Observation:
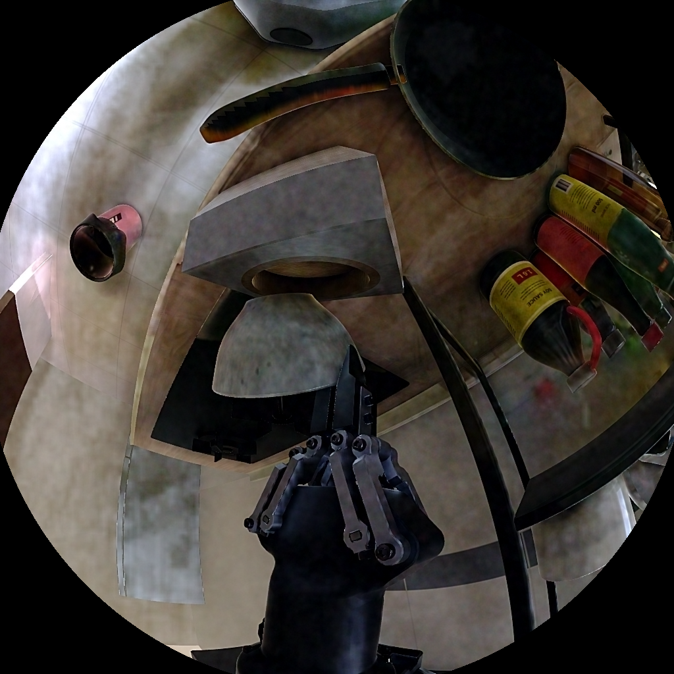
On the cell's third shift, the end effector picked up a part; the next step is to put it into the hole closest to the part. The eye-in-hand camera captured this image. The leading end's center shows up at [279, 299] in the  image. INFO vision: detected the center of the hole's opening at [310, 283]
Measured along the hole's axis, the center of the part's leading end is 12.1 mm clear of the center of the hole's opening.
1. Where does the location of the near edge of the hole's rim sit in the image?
[315, 261]
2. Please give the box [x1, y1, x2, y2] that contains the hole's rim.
[252, 261, 369, 298]
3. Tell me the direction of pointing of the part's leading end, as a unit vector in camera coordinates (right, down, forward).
[-0.12, -0.99, -0.03]
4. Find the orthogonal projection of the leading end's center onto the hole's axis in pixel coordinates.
[311, 299]
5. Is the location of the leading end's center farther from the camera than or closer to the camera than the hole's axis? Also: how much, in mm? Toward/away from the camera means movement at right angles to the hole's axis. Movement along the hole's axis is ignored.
Unclear from this view: somewhere between 3.0 mm closer and 8.0 mm farther. A closer look or another angle would help.
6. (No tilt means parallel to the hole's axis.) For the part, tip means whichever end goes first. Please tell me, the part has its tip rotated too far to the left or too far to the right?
Too far to the left.
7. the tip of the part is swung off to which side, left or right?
left
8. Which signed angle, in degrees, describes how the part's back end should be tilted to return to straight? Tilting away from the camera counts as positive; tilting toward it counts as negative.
-6°
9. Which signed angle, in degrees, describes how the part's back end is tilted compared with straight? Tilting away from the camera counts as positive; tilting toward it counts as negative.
+6°
